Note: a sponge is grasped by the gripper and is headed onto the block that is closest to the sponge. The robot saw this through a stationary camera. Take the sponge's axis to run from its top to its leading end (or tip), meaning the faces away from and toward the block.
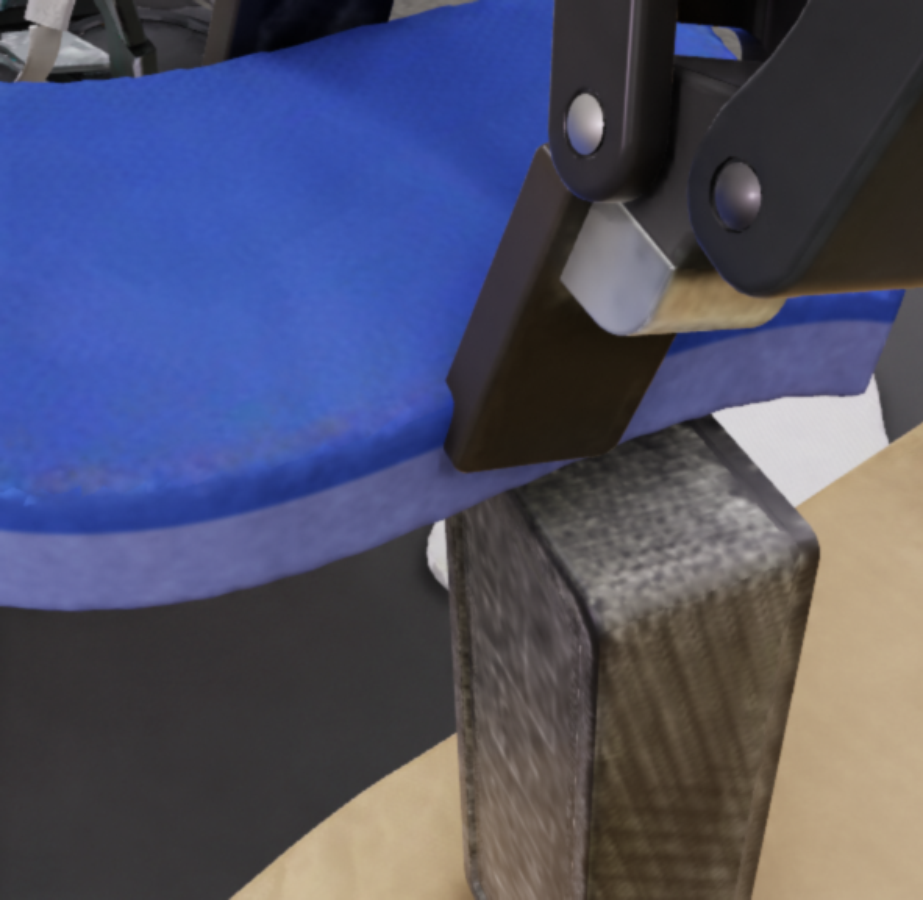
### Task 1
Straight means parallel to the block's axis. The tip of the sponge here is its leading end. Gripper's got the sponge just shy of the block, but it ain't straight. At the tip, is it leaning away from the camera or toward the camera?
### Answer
Away
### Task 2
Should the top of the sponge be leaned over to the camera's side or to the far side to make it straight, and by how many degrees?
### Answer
To the far side, 5 degrees.
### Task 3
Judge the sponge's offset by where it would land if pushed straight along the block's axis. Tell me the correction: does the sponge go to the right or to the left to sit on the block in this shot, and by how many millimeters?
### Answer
To the right, 28.3 millimeters
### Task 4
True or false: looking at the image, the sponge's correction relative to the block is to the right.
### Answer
True
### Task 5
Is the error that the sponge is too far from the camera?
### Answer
Yes
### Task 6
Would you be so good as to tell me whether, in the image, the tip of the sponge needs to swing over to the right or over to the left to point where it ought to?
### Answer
It needs to swing 7° over to the right.
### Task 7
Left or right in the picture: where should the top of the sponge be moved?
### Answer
Left
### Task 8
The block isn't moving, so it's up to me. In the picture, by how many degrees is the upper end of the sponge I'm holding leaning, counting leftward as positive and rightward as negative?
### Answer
-7°
